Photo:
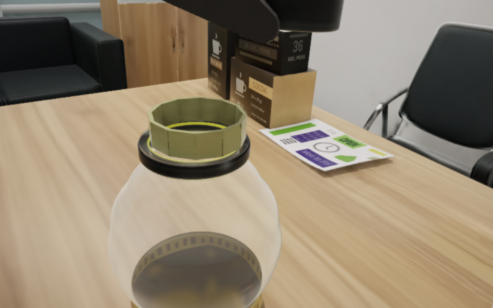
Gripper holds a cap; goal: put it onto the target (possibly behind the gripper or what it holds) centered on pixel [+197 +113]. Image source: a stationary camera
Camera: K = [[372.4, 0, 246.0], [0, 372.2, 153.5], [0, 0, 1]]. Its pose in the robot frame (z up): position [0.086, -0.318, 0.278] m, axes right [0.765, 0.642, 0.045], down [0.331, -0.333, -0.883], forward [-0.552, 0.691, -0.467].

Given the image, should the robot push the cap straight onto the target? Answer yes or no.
No. Tilt the cap's top 4° left and 2° toward the camera, pivoting on its leading end. Shift the cap 0.0226 m left and 0.0094 m away from the camera. Then slide it straight on.
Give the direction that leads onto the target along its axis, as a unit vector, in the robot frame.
[0.00, 0.00, -1.00]
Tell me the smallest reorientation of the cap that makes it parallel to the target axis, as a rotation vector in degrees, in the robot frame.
[4, -1, 0]
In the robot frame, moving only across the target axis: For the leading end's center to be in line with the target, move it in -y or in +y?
-y
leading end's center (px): (269, 20)
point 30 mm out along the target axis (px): (196, 25)
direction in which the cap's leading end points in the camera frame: [-0.11, 0.90, 0.43]
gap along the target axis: 0.0339 m
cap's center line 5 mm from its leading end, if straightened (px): (270, 2)
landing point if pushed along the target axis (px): (262, 125)
